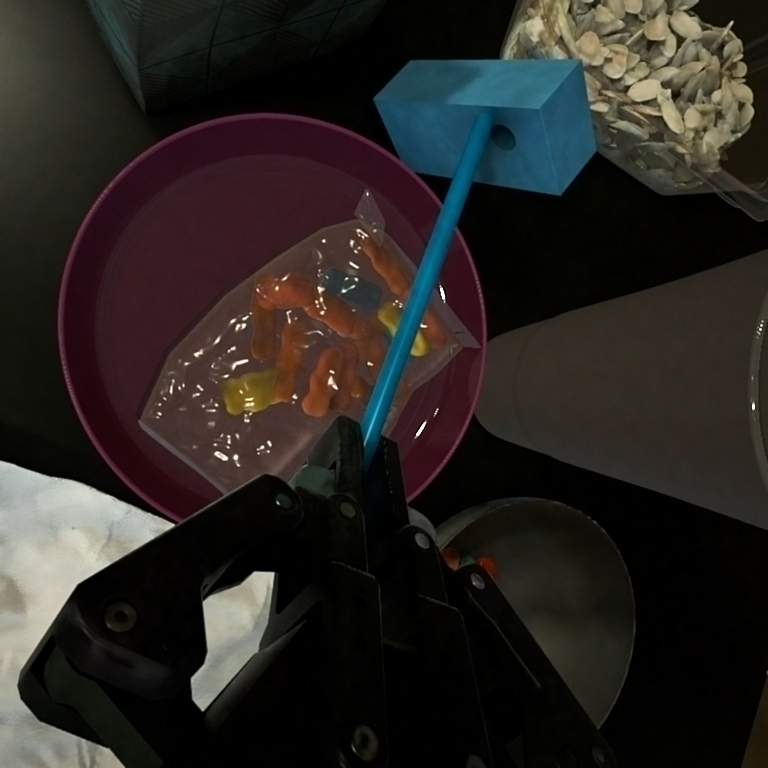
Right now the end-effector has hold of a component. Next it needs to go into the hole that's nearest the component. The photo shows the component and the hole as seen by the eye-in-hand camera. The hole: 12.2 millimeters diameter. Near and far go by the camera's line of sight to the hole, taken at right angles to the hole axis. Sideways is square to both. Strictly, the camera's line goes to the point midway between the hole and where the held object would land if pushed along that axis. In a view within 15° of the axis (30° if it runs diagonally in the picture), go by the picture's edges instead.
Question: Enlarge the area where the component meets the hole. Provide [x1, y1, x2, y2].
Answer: [420, 20, 560, 160]
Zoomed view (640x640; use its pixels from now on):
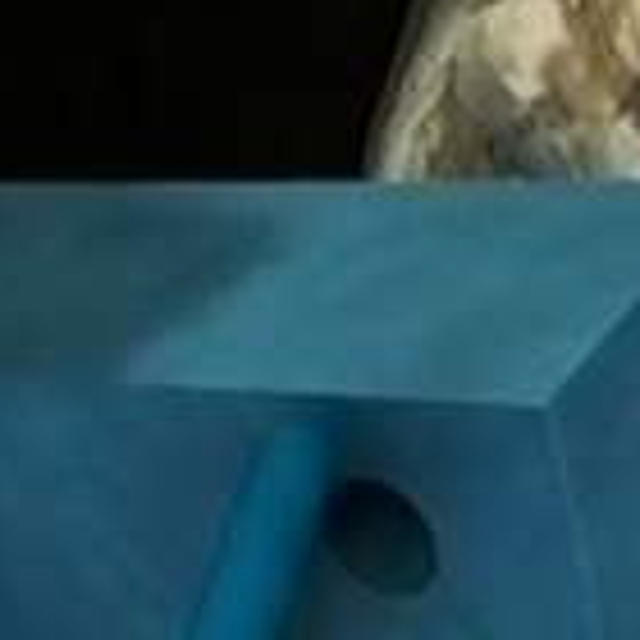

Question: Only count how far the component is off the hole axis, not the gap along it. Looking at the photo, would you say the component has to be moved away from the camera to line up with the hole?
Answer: Yes

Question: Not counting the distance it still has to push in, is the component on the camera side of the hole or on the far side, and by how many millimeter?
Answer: On the camera side, 4.6 mm.

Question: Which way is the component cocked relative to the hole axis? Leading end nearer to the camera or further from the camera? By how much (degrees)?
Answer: Further, 7°

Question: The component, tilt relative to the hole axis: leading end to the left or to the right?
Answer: Left

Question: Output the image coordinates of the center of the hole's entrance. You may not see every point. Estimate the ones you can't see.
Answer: (379, 538)

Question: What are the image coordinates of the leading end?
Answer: (298, 448)

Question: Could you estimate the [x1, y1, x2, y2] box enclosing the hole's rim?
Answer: [321, 476, 438, 597]

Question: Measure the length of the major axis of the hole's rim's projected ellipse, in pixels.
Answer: 140 px

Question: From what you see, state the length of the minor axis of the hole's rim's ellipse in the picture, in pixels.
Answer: 93 px

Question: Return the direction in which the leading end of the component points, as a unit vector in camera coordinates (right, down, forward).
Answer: [0.33, -0.89, 0.31]

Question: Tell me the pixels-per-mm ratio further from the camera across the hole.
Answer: 7.7

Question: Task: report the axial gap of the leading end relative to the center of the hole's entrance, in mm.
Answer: 3.1 mm

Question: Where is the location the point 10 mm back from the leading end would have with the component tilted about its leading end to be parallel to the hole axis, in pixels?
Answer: (231, 524)

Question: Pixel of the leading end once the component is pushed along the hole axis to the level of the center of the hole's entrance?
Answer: (319, 426)
